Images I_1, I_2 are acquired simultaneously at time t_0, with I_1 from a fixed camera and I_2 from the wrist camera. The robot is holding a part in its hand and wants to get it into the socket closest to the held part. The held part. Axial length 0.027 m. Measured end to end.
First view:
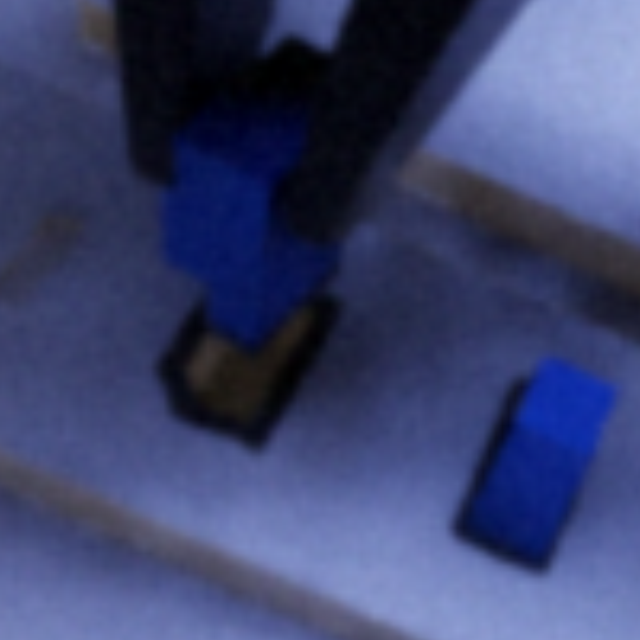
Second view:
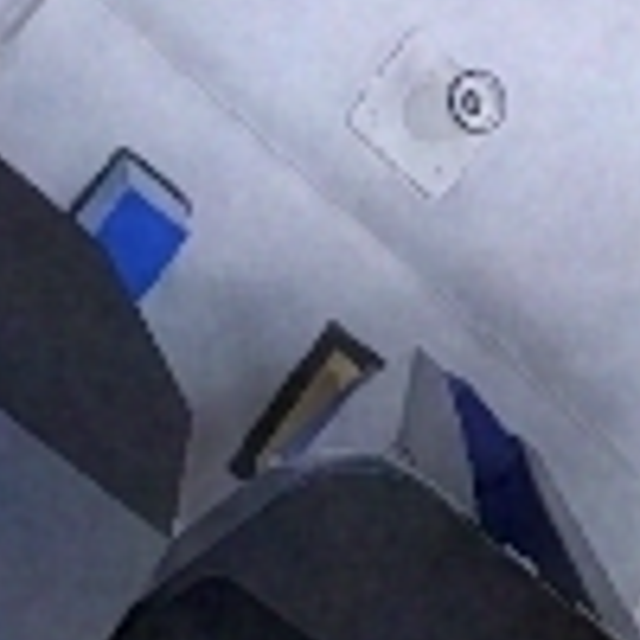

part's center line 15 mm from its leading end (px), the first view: [274, 197]
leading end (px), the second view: [341, 430]
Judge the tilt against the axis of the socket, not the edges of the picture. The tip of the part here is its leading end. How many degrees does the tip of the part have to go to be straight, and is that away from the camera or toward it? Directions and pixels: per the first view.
10°, away from the camera
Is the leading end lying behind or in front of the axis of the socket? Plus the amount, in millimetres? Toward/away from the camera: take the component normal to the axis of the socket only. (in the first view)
0 mm
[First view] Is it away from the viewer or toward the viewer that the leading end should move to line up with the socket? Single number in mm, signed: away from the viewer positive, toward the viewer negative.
0
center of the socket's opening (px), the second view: [321, 428]
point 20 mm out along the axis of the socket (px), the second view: [384, 438]
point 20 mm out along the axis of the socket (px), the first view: [258, 246]
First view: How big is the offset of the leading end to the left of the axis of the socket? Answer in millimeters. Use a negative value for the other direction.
-2
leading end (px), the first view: [267, 299]
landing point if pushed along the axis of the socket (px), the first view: [262, 349]
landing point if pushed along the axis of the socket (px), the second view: [310, 425]
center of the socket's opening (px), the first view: [248, 348]
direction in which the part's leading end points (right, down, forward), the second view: [-0.38, -0.17, 0.91]
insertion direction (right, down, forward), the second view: [-0.41, 0.00, 0.91]
